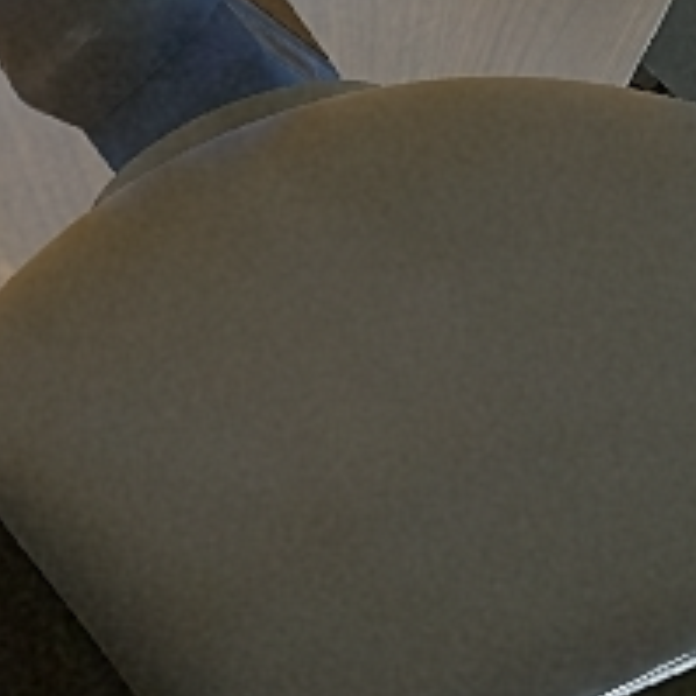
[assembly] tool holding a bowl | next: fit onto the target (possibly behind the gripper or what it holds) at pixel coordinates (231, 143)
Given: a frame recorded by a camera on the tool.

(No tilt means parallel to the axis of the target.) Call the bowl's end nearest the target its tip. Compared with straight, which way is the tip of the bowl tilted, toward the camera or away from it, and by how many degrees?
Toward the camera, 4°
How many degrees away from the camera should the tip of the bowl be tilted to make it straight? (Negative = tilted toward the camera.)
4°
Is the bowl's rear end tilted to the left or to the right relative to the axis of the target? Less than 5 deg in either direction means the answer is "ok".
left
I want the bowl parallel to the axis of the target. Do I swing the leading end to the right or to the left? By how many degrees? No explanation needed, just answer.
left, 7 deg
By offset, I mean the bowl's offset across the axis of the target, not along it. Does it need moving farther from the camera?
No.
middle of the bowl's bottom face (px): (253, 188)
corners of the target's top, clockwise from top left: (126, 183), (263, 61), (330, 105), (204, 212)
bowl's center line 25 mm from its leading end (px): (315, 336)
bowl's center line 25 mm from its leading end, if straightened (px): (332, 324)
